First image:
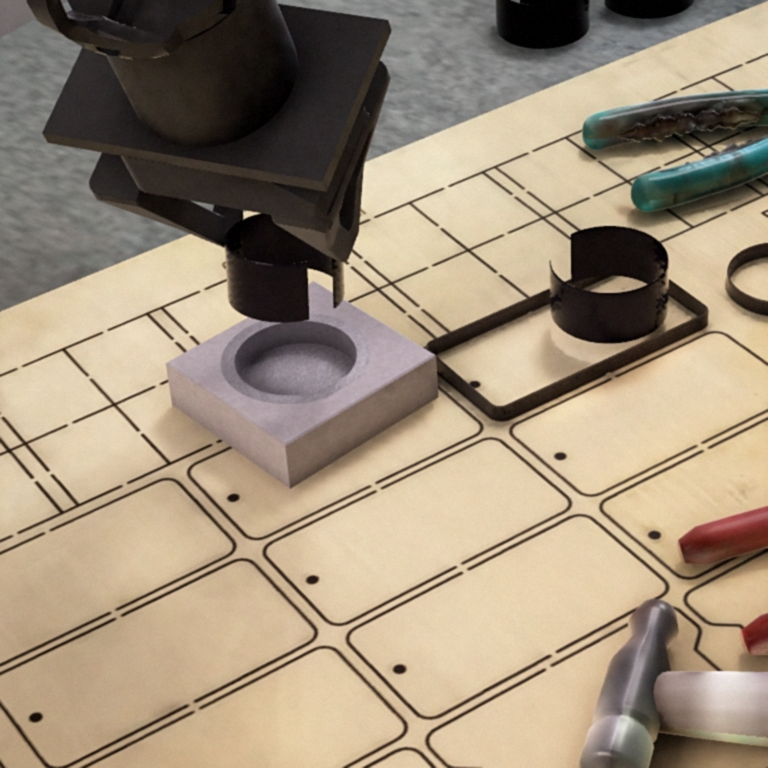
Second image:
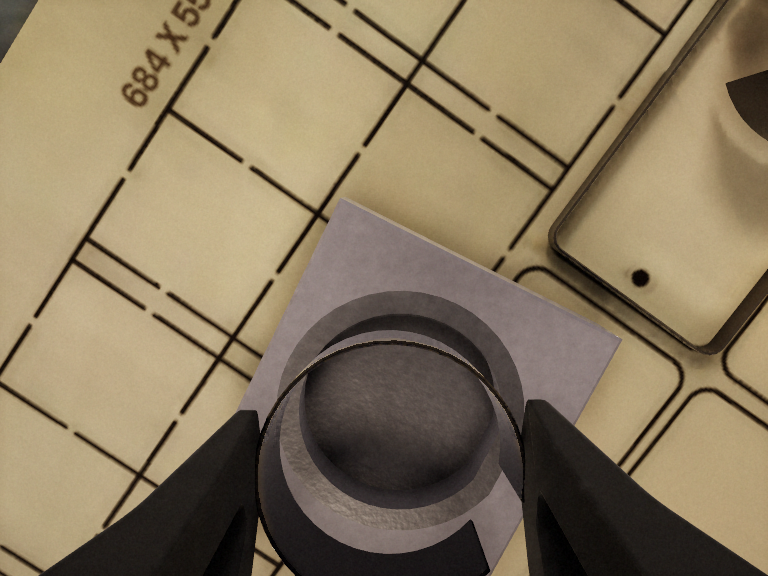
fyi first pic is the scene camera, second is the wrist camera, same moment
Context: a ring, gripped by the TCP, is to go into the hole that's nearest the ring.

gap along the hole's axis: 27 mm
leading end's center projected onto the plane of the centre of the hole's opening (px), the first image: [292, 352]
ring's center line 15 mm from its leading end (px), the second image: [390, 464]
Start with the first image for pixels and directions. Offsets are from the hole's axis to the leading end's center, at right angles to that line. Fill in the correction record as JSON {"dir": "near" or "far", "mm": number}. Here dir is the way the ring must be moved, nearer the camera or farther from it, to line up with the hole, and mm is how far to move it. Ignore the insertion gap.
{"dir": "near", "mm": 4}
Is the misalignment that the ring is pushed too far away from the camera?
Yes
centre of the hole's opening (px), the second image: [400, 413]
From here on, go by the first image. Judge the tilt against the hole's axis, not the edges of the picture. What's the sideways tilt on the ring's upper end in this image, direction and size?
Right, 3.4°
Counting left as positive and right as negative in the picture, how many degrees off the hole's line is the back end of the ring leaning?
-3.4°
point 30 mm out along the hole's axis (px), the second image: [402, 463]
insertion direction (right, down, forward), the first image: [0.06, 0.79, 0.61]
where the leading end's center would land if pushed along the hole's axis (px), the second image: [389, 401]
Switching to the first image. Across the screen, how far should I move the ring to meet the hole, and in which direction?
1 mm to the right
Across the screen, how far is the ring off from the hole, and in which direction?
1 mm to the left
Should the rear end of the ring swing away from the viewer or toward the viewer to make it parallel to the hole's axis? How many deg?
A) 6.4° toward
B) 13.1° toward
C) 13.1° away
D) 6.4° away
A
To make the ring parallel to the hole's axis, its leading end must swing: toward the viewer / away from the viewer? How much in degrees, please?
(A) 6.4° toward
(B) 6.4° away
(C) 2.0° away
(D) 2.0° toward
B
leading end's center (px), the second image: [389, 444]
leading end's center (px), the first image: [286, 293]
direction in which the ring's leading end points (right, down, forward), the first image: [0.01, 0.86, 0.52]
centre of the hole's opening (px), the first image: [295, 357]
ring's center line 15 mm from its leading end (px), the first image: [284, 258]
